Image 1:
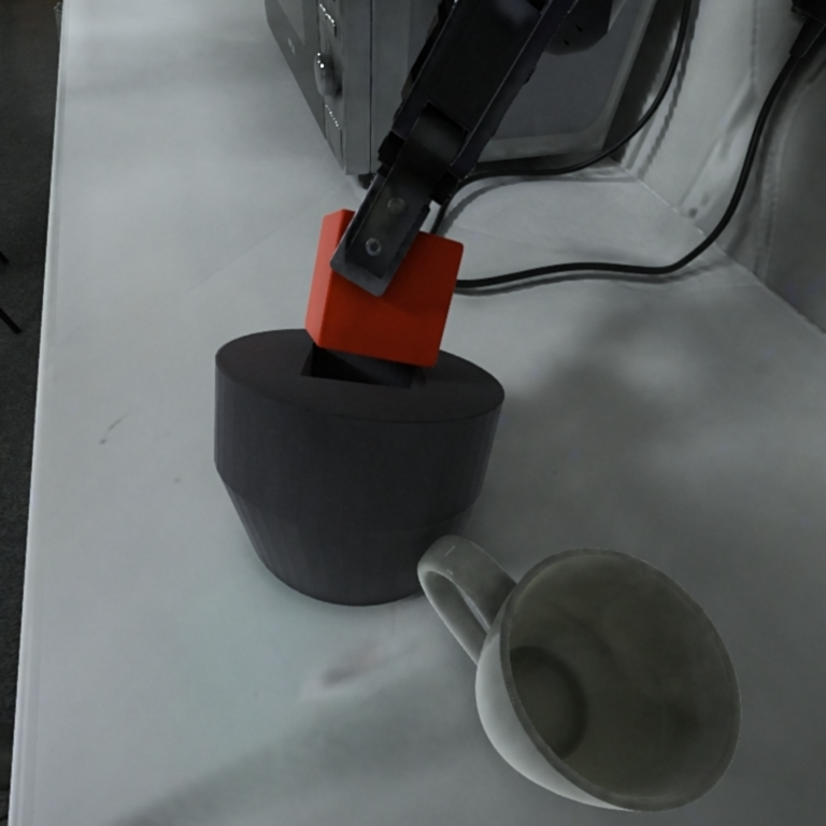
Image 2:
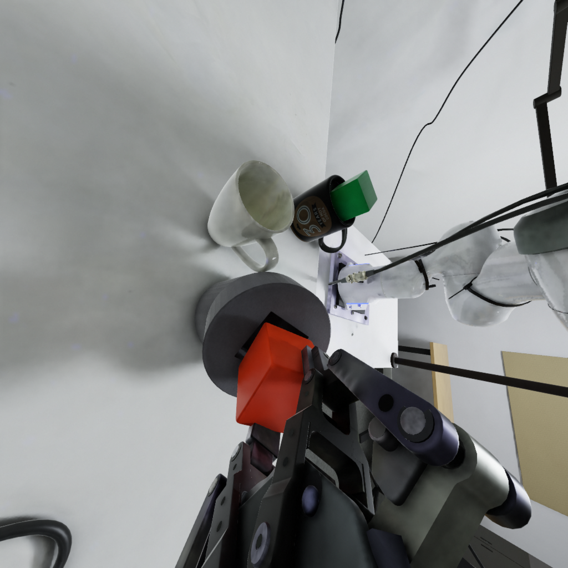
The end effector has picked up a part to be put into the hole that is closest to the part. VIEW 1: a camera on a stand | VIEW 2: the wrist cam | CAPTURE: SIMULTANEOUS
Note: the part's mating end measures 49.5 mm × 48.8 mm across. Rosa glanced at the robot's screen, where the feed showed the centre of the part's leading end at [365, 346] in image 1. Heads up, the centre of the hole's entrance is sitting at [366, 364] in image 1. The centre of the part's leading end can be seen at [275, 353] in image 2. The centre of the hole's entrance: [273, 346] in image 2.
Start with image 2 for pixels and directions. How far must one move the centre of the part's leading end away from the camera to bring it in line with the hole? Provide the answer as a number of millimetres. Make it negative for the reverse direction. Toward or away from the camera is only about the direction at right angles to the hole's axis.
-2.0
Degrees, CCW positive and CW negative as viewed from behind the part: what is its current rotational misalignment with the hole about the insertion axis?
12°
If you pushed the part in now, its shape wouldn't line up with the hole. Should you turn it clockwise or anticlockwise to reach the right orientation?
Turn it clockwise.
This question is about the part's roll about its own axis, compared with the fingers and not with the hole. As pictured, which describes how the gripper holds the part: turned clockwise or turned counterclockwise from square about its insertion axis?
It's held turned counterclockwise from square.
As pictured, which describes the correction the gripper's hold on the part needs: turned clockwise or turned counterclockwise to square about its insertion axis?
It needs to be turned clockwise.
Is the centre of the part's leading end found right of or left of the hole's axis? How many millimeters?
1.1 mm left
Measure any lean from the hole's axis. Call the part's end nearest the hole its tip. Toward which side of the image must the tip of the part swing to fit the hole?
Left
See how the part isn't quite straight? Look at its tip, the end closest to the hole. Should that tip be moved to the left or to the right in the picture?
Left
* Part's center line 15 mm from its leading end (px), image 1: [372, 312]
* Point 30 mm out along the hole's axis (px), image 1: [375, 296]
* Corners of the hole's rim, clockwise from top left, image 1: [313, 342], [417, 356], [430, 391], [299, 375]
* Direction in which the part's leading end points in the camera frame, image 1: [-0.23, 0.94, 0.24]
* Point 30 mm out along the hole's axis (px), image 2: [283, 368]
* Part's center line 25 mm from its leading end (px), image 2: [280, 374]
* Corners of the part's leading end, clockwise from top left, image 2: [264, 321], [311, 340], [284, 381], [238, 366]
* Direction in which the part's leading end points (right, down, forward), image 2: [-0.18, -0.31, 0.93]
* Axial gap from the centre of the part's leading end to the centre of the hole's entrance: 7.4 mm
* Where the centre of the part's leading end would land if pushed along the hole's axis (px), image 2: [273, 348]
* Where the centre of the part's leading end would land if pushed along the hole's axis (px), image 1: [363, 362]
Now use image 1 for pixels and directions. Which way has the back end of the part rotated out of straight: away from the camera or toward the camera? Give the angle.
Away from the camera, 7°
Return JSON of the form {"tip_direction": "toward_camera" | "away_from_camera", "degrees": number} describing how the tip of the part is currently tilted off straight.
{"tip_direction": "toward_camera", "degrees": 7}
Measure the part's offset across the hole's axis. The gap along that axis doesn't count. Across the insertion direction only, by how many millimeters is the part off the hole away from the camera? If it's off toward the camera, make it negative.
+1.9 mm
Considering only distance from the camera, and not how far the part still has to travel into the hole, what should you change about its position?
Move it closer to the camera
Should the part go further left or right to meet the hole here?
right
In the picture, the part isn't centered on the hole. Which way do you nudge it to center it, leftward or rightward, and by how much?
Rightward, 1.3 mm
